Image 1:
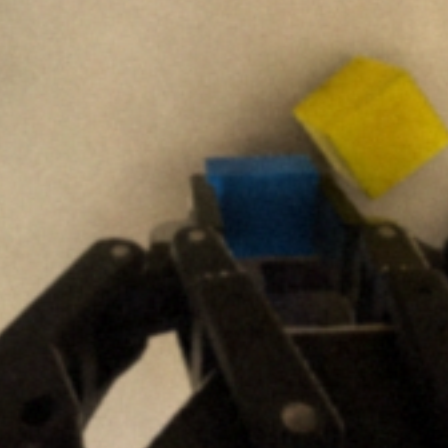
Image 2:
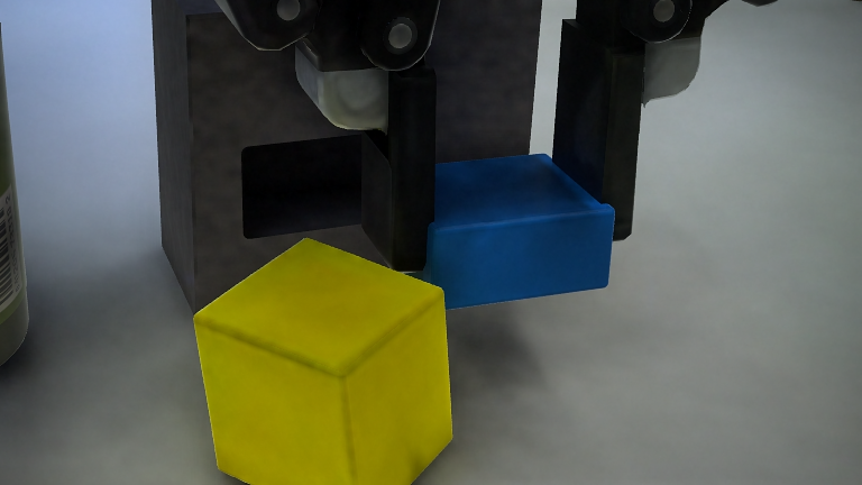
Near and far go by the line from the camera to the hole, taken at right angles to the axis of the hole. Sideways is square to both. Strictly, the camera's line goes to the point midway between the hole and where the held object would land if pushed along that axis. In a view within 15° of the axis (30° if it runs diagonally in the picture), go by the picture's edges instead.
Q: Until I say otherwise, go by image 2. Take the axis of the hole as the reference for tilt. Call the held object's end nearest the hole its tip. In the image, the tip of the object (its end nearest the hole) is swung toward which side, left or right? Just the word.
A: left

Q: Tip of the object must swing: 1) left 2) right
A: 2

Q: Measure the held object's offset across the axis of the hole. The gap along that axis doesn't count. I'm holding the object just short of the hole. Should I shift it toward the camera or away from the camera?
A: I should shift it toward the camera.

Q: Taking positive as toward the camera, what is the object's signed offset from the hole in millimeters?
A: -13 mm

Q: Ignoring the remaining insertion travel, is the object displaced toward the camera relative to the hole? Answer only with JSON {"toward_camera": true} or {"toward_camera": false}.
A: {"toward_camera": false}

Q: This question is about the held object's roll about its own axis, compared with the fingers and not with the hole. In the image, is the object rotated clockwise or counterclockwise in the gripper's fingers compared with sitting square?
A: clockwise

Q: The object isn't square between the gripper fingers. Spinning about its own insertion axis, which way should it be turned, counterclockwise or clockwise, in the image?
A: counterclockwise

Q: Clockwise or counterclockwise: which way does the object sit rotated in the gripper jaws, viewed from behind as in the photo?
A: Clockwise

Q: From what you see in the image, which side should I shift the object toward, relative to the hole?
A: The left

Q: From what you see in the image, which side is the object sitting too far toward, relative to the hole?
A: The right

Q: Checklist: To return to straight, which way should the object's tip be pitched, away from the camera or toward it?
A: The tip should be pitched 3° toward the camera.
